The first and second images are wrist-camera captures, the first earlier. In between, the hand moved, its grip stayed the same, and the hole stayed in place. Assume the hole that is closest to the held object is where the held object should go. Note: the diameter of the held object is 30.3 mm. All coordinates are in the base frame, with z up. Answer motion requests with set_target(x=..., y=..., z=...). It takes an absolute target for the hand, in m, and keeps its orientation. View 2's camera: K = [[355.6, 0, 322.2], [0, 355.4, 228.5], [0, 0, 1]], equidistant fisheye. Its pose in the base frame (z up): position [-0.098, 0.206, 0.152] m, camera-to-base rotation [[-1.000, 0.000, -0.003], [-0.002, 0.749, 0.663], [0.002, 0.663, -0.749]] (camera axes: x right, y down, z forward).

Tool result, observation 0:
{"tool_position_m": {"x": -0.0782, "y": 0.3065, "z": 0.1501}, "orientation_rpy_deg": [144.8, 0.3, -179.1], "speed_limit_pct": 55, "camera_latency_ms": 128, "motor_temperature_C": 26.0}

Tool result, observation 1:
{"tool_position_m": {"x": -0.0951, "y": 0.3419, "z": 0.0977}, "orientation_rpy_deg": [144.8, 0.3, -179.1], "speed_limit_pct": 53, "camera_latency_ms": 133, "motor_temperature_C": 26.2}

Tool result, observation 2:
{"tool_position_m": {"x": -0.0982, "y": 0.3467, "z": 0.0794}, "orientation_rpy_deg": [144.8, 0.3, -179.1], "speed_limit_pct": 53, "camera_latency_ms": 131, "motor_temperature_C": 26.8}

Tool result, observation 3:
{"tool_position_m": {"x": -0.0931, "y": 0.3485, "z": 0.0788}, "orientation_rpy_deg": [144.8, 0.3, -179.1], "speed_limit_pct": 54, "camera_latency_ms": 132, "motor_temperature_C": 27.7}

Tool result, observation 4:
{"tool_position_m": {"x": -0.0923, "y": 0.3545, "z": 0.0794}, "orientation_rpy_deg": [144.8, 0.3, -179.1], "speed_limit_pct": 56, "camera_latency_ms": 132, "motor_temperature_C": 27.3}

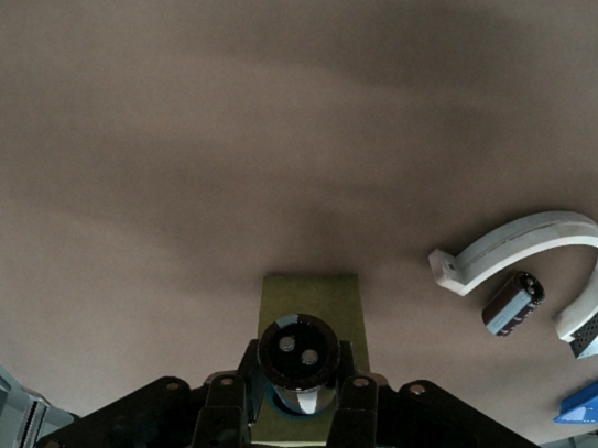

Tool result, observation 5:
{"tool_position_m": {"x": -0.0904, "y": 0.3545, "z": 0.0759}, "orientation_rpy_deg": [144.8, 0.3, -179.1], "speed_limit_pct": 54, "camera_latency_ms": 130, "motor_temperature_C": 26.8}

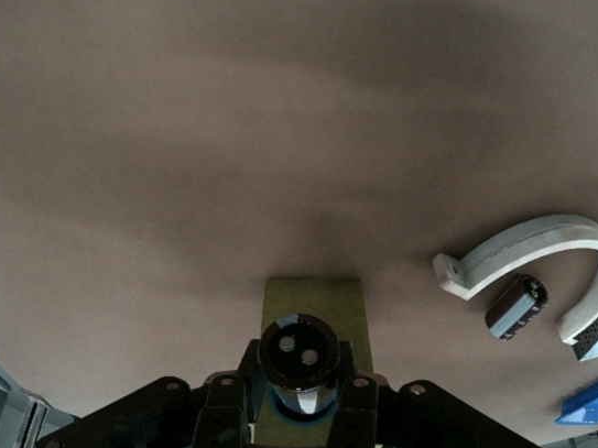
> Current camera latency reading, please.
130 ms
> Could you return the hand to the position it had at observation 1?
set_target(x=-0.0951, y=0.3419, z=0.0977)
